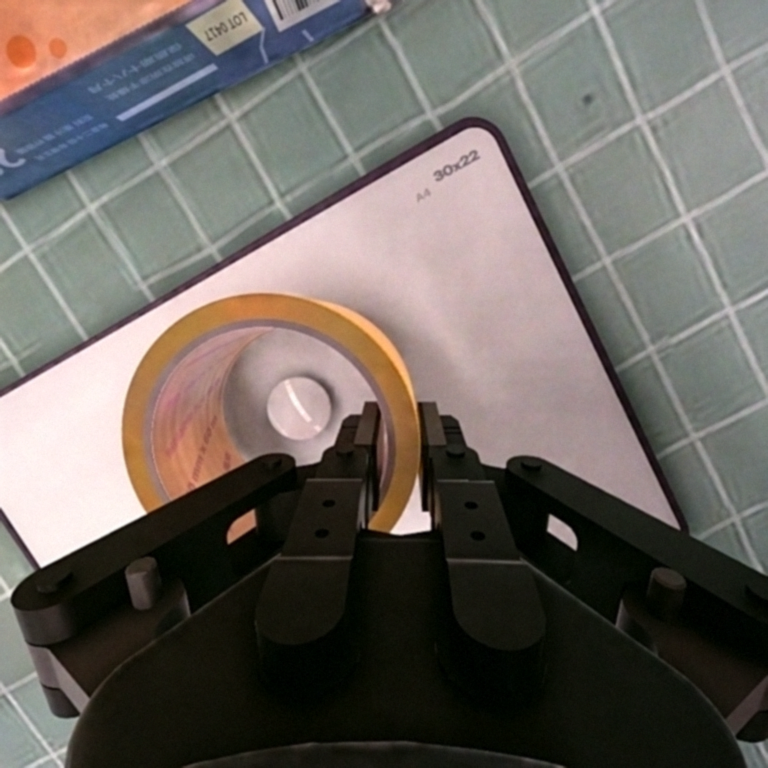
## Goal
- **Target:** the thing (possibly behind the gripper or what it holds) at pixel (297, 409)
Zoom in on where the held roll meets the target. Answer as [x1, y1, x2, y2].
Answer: [160, 240, 540, 620]
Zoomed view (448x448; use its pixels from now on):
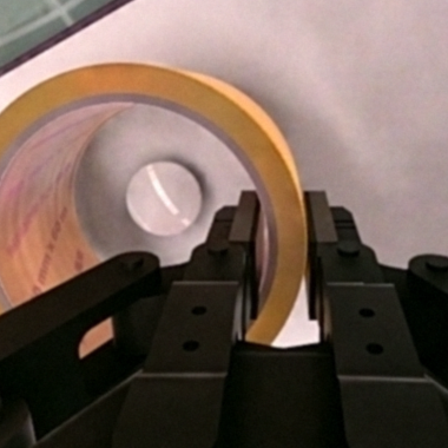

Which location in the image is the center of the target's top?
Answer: (161, 200)

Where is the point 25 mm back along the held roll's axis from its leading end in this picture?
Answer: (156, 215)

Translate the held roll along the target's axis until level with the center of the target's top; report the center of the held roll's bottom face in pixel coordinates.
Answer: (174, 198)

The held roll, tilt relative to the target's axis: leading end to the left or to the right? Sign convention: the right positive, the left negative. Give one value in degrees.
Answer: 0

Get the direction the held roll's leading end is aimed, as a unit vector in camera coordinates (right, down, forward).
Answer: [0.04, -0.16, 0.99]

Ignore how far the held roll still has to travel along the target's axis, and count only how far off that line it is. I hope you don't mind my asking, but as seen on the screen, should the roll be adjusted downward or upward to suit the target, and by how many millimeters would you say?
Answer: Downward, 1 mm

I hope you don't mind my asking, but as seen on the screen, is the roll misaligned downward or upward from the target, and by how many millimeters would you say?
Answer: Upward, 1 mm

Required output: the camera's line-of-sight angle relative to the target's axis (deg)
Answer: 18

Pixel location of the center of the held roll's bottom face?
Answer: (172, 199)
